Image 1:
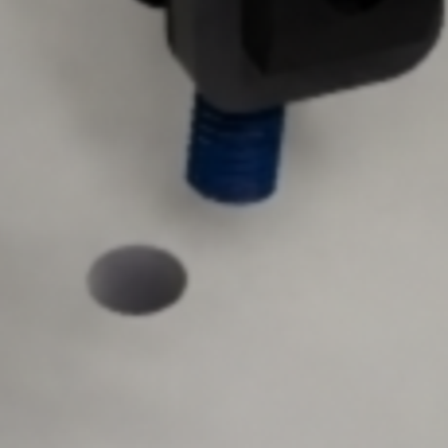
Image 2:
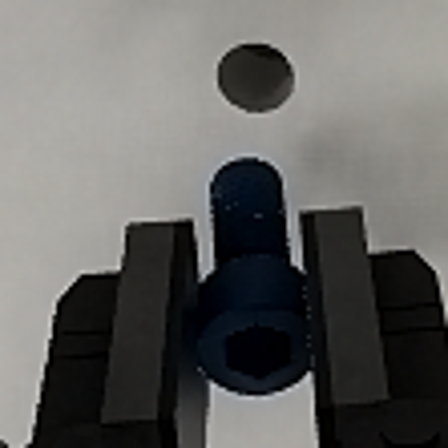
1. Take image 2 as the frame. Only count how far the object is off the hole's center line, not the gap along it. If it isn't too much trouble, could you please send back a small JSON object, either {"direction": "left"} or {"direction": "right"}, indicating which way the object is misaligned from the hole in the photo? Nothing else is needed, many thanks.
{"direction": "right"}

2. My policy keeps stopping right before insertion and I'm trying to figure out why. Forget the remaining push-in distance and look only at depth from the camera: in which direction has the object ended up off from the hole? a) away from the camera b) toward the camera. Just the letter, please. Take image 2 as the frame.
a

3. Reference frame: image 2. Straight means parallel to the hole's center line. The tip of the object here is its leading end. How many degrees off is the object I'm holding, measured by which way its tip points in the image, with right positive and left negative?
-11°

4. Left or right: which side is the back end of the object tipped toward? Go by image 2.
Right

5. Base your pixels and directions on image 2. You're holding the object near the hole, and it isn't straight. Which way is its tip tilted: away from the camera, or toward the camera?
toward

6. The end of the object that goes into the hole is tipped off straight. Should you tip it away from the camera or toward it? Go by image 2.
away

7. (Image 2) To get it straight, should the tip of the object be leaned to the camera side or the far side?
Lean it 4° to the far side.
